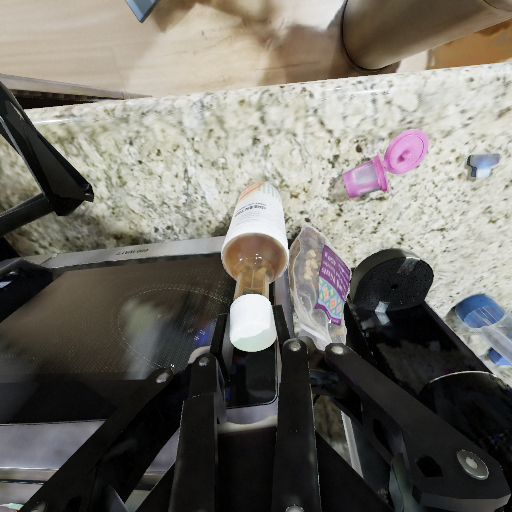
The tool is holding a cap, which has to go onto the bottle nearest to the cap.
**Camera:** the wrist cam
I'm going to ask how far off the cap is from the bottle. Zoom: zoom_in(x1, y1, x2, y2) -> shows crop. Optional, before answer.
zoom_in(200, 270, 300, 370)
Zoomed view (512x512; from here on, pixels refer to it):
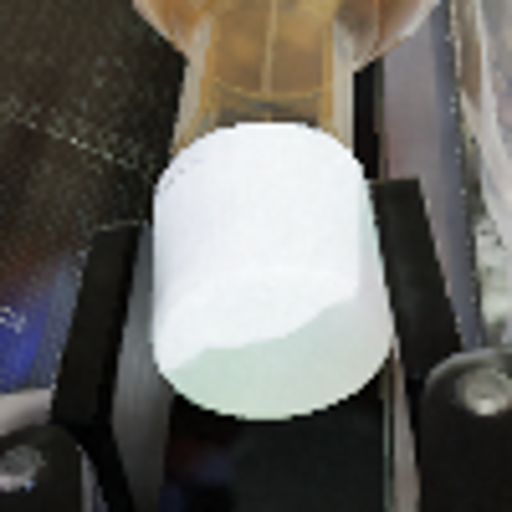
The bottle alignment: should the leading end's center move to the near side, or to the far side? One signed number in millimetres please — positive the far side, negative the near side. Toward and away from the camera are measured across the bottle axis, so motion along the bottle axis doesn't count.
-4.0
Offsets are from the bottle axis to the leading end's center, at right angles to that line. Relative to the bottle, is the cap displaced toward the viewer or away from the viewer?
Away from the viewer
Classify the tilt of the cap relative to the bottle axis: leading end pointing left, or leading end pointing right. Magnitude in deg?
left, 5.9°
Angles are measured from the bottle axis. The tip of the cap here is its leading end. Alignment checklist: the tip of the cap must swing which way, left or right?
right
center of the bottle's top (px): (262, 160)
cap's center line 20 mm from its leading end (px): (267, 322)
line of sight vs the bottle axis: 46.2°
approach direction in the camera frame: [0.05, -0.56, 0.83]
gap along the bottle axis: 3.9 mm
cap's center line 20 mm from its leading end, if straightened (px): (250, 322)
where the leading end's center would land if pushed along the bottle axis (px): (263, 180)
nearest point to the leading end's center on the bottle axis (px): (260, 181)
